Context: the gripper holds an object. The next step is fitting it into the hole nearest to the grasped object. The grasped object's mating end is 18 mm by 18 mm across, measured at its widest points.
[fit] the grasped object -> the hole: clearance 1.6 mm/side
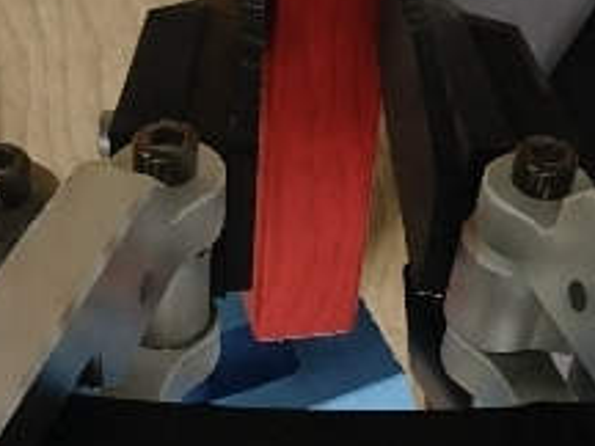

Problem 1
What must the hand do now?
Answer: Tilt the object's rear end 18 deg to the left and 8 deg further from the camera, pivoting on its leading end. Shift the object 13 mm to the left and 5 mm further from the camera. Then slide it straight in.

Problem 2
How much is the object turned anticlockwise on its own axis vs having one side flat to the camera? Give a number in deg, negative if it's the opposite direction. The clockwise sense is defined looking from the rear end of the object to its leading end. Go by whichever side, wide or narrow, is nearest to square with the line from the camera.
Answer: 16

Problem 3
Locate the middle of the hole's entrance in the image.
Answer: [238, 358]

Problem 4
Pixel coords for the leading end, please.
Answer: [294, 310]

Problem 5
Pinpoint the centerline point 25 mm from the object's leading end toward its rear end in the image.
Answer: [304, 193]

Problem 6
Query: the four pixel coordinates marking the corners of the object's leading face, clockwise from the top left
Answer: [237, 286], [330, 278], [356, 336], [255, 347]

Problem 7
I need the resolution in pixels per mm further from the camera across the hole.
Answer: 3.0

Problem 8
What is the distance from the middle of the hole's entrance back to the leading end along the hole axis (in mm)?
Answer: 10

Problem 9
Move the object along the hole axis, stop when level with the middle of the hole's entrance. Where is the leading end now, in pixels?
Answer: [308, 350]

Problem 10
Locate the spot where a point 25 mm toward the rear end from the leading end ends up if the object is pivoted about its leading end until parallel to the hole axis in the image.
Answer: [255, 195]
